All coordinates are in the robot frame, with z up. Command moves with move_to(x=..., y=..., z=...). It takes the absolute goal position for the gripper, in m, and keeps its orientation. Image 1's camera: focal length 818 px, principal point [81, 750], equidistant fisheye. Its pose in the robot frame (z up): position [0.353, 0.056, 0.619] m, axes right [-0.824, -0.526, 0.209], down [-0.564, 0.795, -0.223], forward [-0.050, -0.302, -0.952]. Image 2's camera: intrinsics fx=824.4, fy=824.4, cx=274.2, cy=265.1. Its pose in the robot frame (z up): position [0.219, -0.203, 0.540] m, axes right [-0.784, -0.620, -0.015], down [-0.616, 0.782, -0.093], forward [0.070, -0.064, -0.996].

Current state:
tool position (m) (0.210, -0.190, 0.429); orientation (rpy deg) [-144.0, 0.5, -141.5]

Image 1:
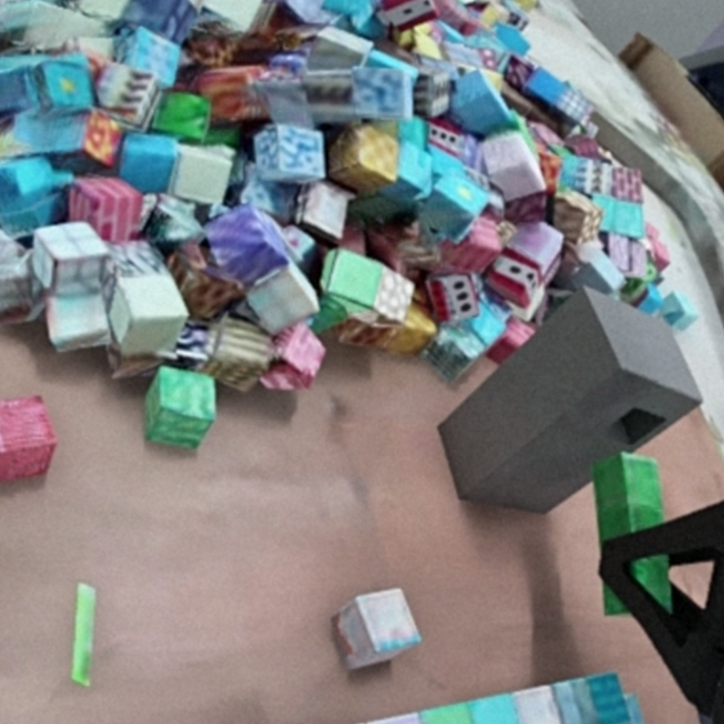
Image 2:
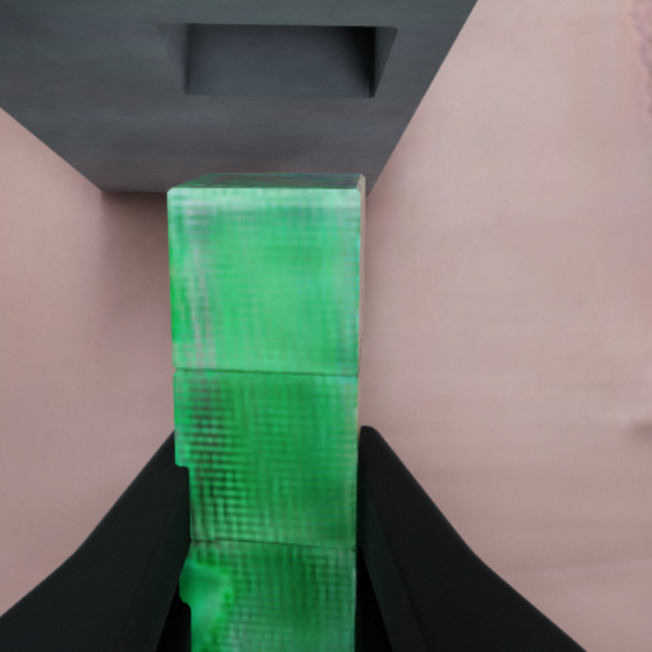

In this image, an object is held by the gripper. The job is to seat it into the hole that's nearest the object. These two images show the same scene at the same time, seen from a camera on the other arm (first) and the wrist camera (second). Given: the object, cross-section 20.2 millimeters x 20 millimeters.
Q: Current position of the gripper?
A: (0.210, -0.190, 0.429)
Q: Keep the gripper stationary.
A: move_to(x=0.210, y=-0.190, z=0.429)
